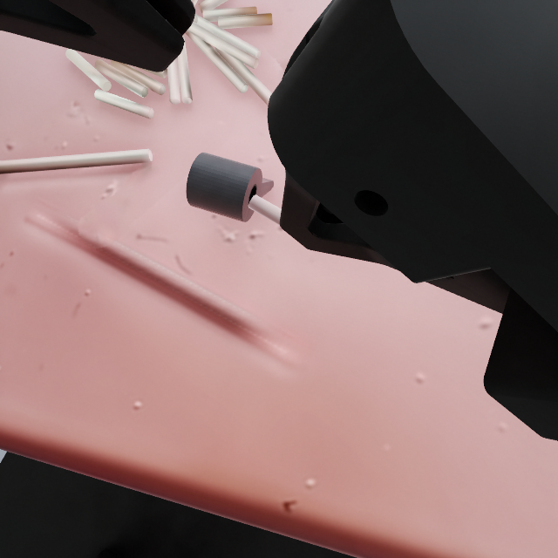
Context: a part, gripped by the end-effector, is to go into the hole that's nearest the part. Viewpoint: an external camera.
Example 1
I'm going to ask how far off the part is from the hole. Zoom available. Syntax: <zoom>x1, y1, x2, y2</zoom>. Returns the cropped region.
<zoom>220, 150, 320, 250</zoom>
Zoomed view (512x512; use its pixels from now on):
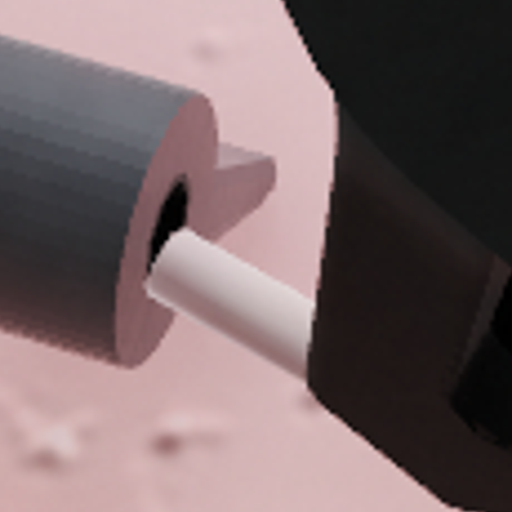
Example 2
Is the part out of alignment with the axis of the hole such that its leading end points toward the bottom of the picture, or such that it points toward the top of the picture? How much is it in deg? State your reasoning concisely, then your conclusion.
Leading end at (161, 259)
10 mm back along its center line: (289, 331)
If it were straight, that would be at (300, 300)
The difference has a component of 33.0 px toward the bottom of the picture
At about 15.05 px/mm, that's 33.0 / 15.05 = 2.2 mm
Its back end leans asin(2.2 / 10) = 13° that way, so its leading end points toward the top of the picture
So: up, 13 degrees
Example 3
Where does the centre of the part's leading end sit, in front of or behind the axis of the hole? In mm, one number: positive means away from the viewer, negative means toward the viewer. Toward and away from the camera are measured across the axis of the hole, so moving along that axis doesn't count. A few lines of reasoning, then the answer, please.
Leading end at (161, 259), hole at (168, 234)
Gap along the axis ≈ 2.0 mm
Pushed straight in, it lands at (133, 250)
Its miss has a component of 29.1 px toward the viewer
Scale that way ≈ 3.89 px/mm
Offset = 29.1 / 3.89 = 7.5 mm
So: -7.5
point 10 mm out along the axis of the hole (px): (300, 273)
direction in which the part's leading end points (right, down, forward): [-0.87, -0.49, 0.00]
